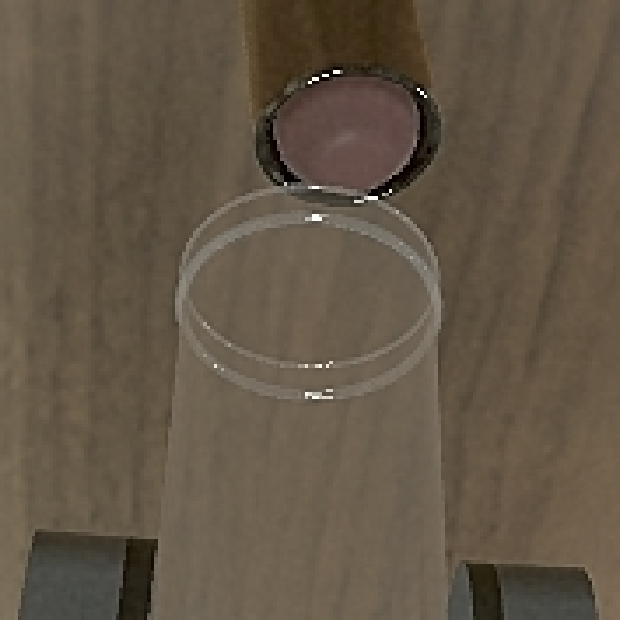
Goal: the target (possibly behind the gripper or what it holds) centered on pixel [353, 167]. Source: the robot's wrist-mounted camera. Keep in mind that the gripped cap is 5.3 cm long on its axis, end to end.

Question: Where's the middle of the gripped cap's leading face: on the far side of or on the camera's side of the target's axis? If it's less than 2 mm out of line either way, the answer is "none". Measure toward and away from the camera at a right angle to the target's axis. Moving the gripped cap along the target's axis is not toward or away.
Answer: Camera's side

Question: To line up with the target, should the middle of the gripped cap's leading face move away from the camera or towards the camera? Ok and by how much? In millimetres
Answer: Away, 5 mm

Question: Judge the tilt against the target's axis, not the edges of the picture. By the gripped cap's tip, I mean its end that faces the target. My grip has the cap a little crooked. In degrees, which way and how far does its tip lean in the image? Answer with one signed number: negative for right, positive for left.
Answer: -6°

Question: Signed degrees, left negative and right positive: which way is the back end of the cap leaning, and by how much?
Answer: -6°

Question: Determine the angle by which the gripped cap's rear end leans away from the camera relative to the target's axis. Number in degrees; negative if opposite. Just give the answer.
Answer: -1

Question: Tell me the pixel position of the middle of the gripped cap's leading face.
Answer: [309, 278]

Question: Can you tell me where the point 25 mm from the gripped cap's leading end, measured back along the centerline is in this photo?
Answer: [300, 588]

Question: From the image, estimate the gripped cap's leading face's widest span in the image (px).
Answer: 259 px

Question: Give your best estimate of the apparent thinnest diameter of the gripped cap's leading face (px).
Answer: 182 px

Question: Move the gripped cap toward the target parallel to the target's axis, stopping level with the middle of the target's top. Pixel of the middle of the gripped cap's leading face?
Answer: [291, 129]

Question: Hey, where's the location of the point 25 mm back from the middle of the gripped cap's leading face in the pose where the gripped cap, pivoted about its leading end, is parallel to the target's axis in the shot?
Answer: [348, 590]
